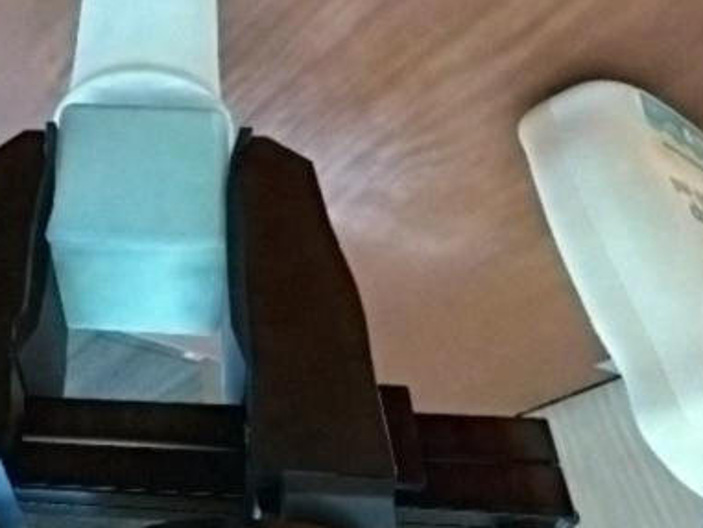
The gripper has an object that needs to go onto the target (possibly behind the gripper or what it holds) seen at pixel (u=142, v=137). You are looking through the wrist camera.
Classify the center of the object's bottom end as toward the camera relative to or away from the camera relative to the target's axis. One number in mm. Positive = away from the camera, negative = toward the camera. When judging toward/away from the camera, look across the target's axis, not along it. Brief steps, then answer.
Leading end at (143, 150), target at (142, 137)
Gap along the axis ≈ 4.0 mm
Pushed straight on, it lands at (144, 130)
Its miss has a component of 7.0 px toward the camera
Scale that way ≈ 3.73 px/mm
Offset = 7.0 / 3.73 = 1.9 mm
Final answer: -1.9

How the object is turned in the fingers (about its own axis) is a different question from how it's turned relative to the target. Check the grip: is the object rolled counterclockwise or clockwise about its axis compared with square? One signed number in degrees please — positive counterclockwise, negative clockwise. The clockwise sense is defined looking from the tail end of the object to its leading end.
-3

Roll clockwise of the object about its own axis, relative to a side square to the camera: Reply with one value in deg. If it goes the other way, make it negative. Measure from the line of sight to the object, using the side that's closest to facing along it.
-1

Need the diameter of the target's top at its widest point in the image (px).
182

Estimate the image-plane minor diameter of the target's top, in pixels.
109

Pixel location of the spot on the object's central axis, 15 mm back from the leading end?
(139, 233)

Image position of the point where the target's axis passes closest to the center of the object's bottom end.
(141, 157)

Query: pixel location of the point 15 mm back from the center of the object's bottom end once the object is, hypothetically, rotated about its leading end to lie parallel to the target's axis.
(139, 234)
